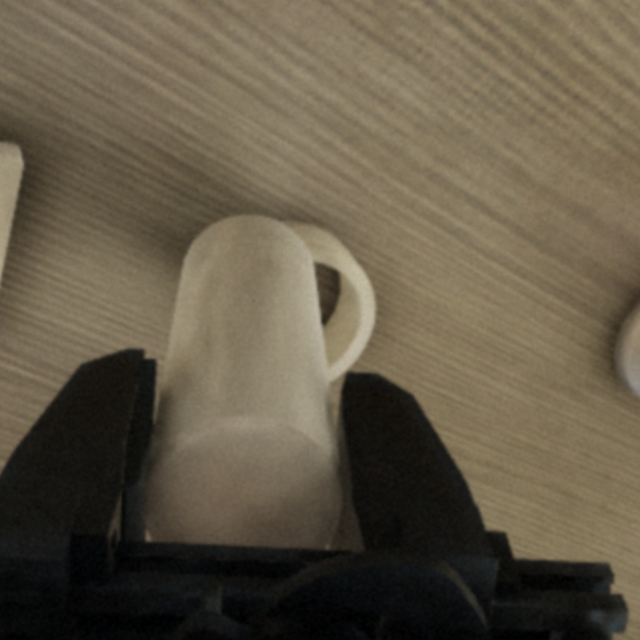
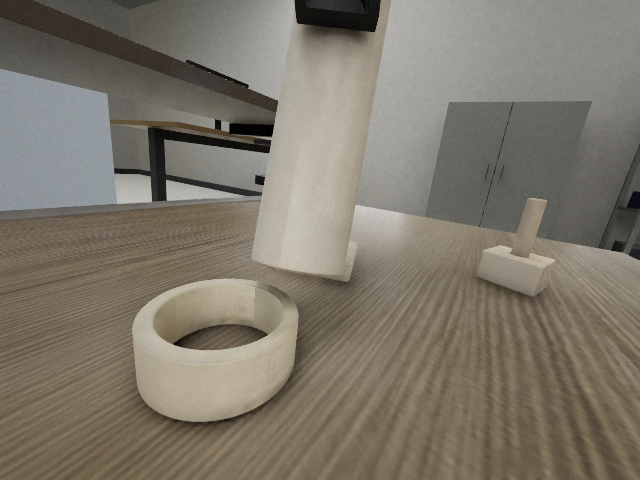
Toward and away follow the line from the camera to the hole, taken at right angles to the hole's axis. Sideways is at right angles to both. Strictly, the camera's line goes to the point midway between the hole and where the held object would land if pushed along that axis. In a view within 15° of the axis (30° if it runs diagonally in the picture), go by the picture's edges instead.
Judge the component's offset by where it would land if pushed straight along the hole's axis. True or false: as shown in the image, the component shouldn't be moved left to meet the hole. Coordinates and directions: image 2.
False
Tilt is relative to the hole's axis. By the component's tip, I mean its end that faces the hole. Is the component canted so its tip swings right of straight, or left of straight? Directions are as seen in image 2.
Left
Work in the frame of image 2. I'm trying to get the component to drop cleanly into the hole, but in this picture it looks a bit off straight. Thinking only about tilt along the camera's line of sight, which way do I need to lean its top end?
Toward the camera
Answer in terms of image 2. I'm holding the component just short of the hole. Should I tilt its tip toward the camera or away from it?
Away from the camera.
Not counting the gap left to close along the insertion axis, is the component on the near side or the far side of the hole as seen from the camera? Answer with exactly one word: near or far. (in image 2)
far
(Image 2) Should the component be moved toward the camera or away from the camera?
toward the camera
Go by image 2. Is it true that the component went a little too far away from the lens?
Yes
